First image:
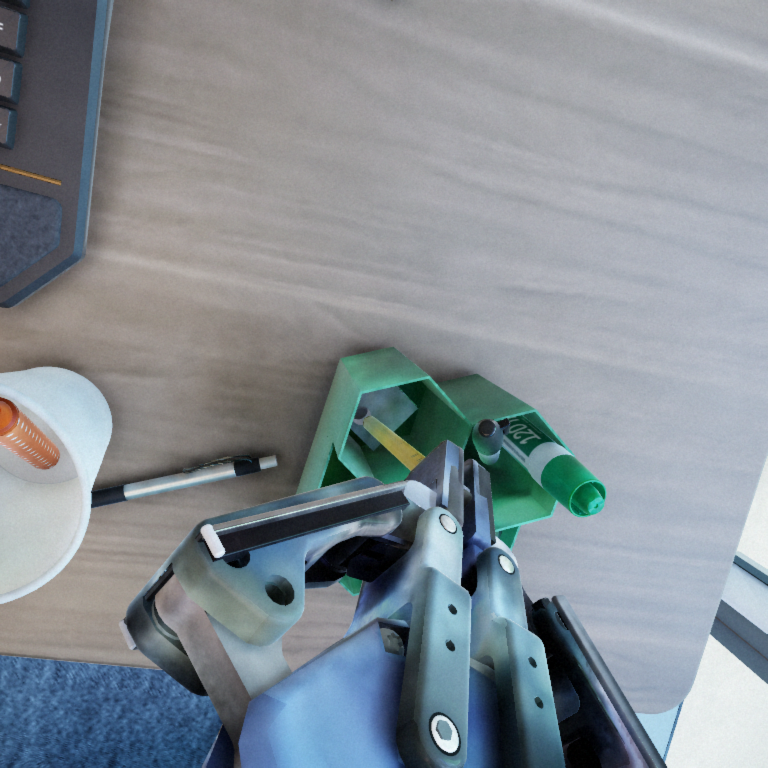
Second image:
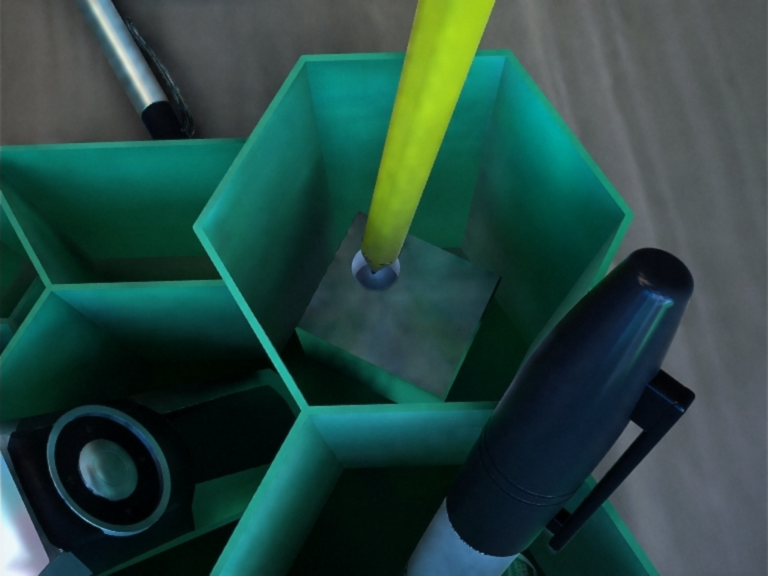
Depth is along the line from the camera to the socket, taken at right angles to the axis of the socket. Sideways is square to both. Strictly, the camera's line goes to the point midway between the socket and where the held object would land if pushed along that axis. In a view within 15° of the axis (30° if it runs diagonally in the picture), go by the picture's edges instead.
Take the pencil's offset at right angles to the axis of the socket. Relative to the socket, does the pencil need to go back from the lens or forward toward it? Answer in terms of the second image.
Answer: Back from the lens, 1.6 mm.

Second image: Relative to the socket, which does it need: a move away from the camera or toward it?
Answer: away

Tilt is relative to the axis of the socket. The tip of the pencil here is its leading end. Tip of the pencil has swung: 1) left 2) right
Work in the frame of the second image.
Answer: 1

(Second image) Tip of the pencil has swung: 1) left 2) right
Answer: 1
